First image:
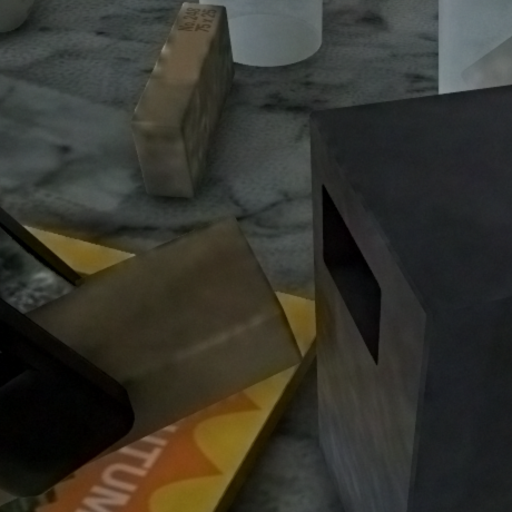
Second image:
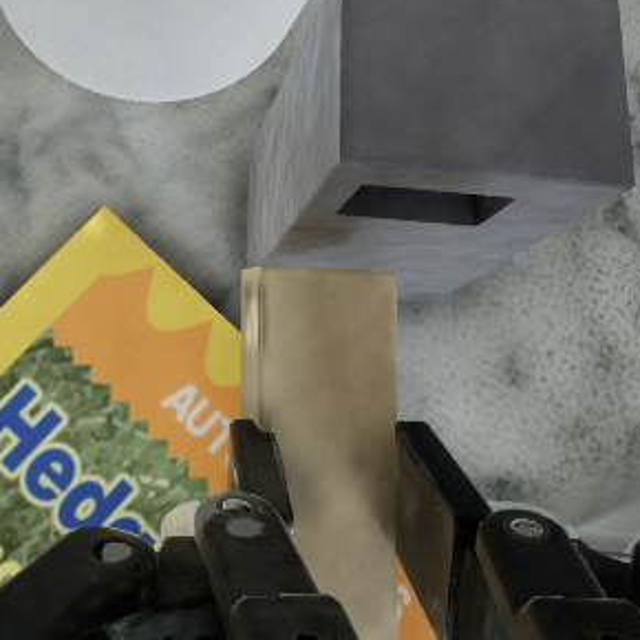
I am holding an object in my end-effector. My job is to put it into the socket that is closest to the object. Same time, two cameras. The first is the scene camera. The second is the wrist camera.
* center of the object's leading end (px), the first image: x=268, y=286
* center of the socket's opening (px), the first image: x=349, y=273
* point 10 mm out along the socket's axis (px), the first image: x=286, y=286
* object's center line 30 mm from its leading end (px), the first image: x=102, y=359
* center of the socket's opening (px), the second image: x=422, y=206
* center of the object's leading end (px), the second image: x=316, y=269
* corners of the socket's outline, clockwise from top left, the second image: x=361, y=184, x=518, y=198, x=477, y=226, x=334, y=214
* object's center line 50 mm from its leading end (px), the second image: x=312, y=543
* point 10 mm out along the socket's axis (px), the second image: x=423, y=261
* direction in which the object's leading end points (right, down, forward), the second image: [0.02, -1.00, 0.05]
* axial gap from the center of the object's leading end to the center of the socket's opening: 9.3 mm
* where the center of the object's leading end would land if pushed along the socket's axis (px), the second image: x=317, y=222
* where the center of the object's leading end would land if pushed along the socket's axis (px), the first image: x=320, y=276
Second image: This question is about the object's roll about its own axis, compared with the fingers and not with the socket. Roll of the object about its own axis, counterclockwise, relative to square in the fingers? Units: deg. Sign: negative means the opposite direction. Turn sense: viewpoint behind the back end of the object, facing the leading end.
-8
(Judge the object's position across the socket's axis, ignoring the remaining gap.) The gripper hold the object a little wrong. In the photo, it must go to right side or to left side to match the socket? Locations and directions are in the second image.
Right side
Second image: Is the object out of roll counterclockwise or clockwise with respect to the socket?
clockwise
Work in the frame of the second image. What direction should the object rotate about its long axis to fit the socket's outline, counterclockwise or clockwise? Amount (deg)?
counterclockwise, 4 degrees
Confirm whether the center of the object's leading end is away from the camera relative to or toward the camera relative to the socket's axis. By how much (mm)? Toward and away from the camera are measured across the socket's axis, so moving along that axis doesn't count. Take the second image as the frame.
away, 8.4 mm
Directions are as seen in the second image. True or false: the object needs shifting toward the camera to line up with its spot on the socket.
True
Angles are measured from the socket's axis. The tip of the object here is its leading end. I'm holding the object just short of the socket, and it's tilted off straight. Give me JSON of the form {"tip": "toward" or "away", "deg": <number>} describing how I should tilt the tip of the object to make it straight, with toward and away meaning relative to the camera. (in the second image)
{"tip": "away", "deg": 14}
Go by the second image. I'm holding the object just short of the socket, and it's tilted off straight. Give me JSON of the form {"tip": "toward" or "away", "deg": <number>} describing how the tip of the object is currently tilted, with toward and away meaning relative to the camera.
{"tip": "toward", "deg": 14}
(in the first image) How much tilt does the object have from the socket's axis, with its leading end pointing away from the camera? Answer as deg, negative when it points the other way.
-7
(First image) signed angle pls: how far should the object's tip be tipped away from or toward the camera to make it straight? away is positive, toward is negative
+7°
